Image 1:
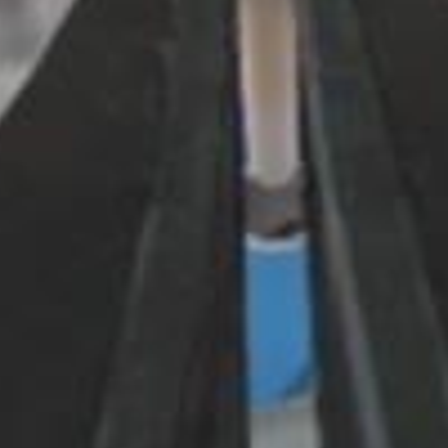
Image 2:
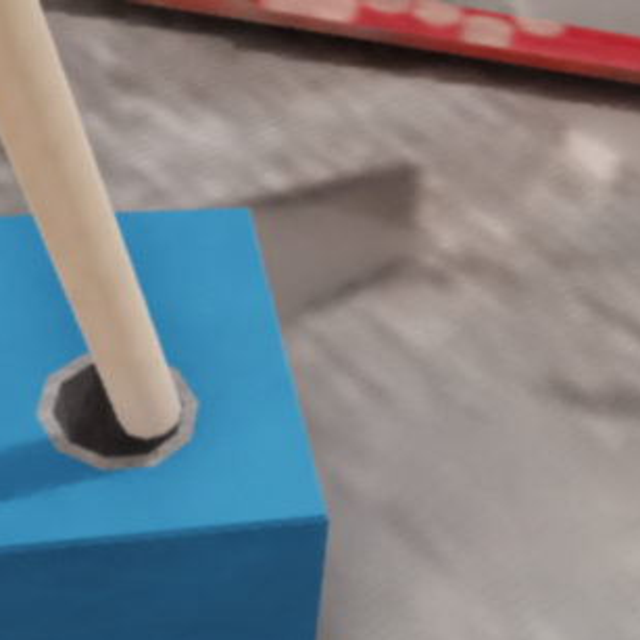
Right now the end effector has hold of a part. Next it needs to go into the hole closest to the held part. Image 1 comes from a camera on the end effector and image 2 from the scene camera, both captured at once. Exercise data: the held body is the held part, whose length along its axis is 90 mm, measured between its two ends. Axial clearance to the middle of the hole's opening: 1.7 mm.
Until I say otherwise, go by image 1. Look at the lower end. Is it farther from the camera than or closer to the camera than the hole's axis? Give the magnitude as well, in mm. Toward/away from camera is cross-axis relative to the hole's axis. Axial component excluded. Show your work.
Image 1: lower end at [273, 168], hole at [276, 202]
Image 2: lower end at [151, 418], hole at [118, 408]
Let g be the gap along the axis, d the offset away from image 1's camera, and s the offset to the right in image 1
s ≈ 1.1 mm
In image 1 it looks 3.9 mm out along the axis: 0.39 g + 0.92 d - 0.01 s = 3.9
In image 2 it looks -0.8 mm out along the axis: 0.69 g - 0.39 d - 0.61 s = -0.8
Solving: g = 1.8 mm, d = 3.5 mm
Answer: Farther, 3.5 mm

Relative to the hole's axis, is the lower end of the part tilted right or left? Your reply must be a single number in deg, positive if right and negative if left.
-4

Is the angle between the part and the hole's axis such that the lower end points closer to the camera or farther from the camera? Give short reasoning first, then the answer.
If it were straight, the part would be seen about 24° from end-on
It's seen about 12° from end-on
Its top leans 24 - 12 = 12° closer to the camera, so its lower end points farther from the camera
Answer: Farther
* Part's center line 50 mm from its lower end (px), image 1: [268, 47]
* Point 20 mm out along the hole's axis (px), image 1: [249, 134]
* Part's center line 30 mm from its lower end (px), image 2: [2, 28]
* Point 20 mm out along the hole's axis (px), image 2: [95, 187]
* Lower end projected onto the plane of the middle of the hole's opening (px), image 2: [153, 434]
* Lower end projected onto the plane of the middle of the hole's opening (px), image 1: [275, 174]
